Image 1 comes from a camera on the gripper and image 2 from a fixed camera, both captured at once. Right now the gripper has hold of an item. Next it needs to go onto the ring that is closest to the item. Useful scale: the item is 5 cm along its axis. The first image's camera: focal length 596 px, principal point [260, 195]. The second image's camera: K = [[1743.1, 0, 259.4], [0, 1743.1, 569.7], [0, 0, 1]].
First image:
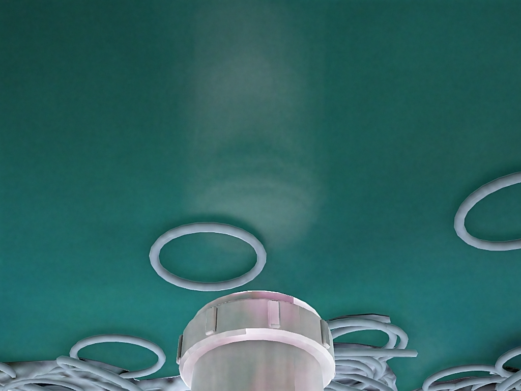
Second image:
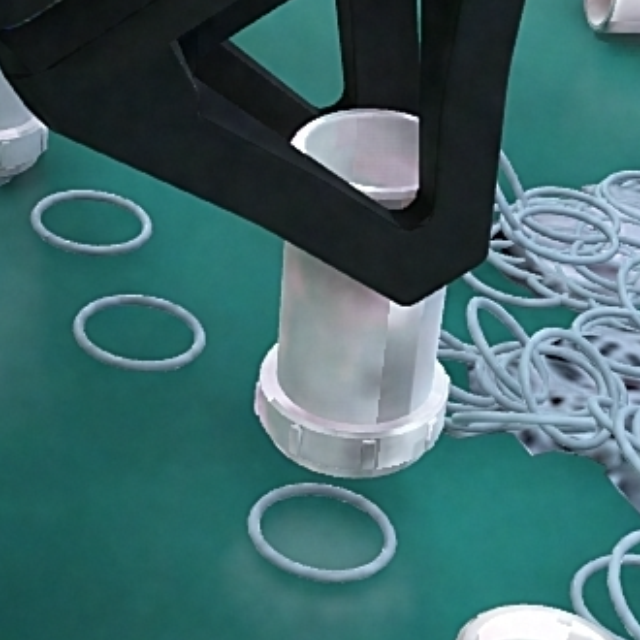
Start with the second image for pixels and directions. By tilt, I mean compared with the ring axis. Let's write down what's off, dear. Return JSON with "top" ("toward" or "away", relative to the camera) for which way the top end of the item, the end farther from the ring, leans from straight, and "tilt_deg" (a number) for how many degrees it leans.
{"top": "toward", "tilt_deg": 4}
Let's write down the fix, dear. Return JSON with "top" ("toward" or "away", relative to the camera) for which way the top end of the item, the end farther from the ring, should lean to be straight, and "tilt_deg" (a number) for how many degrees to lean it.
{"top": "away", "tilt_deg": 4}
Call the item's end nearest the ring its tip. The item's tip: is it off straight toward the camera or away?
Away, by 4°.
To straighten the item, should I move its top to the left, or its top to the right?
Top to the right
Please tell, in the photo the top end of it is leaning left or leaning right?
left
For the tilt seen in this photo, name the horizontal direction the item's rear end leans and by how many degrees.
Left, 5°
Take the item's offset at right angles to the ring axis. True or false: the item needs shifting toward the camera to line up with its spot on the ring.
True
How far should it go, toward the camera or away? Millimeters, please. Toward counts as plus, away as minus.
+11.6 mm
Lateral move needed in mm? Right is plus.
-0.9 mm
